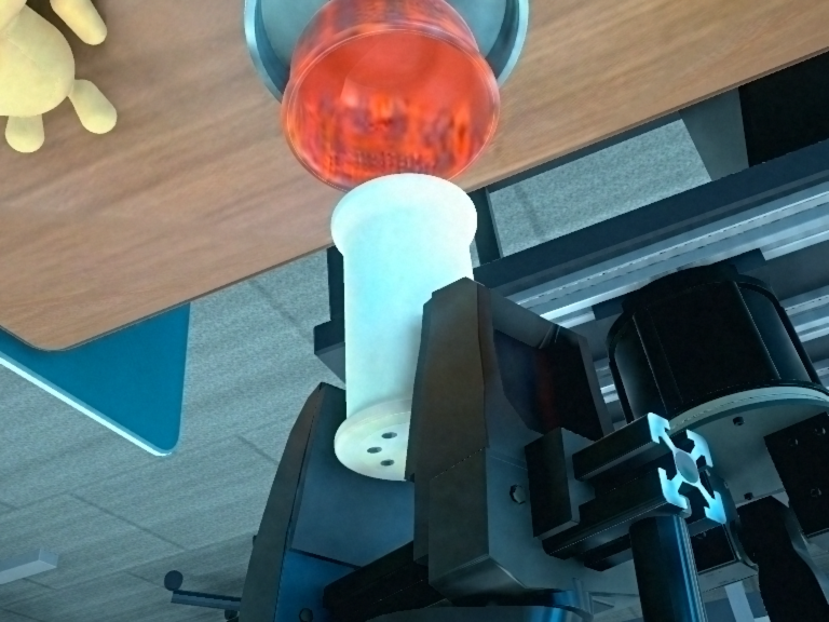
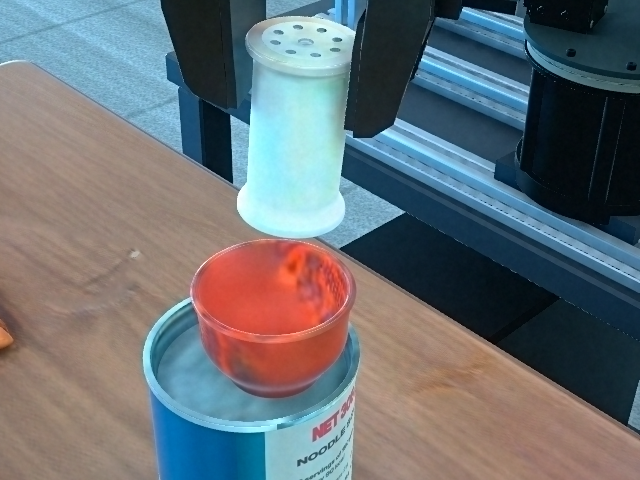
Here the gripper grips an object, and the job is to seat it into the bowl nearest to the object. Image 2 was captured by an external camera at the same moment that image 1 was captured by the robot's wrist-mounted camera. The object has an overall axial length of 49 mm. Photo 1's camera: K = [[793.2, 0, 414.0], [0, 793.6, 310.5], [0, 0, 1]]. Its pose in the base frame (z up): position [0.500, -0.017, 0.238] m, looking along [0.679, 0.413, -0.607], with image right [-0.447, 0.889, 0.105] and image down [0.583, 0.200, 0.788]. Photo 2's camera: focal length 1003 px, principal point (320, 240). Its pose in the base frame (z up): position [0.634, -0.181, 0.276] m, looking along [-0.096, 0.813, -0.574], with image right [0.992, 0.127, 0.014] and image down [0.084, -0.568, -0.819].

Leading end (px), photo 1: (404, 223)
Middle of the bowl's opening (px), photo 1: (392, 121)
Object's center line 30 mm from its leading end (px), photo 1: (414, 351)
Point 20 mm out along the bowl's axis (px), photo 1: (401, 186)
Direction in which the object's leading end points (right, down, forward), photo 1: [-0.07, -0.83, 0.55]
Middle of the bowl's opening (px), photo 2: (273, 285)
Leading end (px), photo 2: (291, 207)
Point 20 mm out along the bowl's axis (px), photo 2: (272, 226)
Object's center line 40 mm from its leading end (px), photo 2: (303, 73)
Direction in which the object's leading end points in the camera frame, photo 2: [-0.09, 0.81, 0.58]
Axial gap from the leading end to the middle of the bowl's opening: 25.2 mm
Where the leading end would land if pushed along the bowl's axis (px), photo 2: (291, 281)
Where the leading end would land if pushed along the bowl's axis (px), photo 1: (393, 141)

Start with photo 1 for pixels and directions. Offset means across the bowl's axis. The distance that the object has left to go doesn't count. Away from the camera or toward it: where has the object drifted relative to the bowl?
Away from it

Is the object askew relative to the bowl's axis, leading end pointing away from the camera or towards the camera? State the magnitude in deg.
Towards, 3.8°

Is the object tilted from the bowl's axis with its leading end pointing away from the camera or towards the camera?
Towards

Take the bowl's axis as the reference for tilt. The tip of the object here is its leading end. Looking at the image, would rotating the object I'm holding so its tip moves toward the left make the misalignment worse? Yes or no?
No

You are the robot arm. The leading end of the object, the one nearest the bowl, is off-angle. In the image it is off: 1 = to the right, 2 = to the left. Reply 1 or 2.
1

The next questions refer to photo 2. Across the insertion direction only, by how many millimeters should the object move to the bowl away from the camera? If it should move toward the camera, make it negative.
-1.6 mm
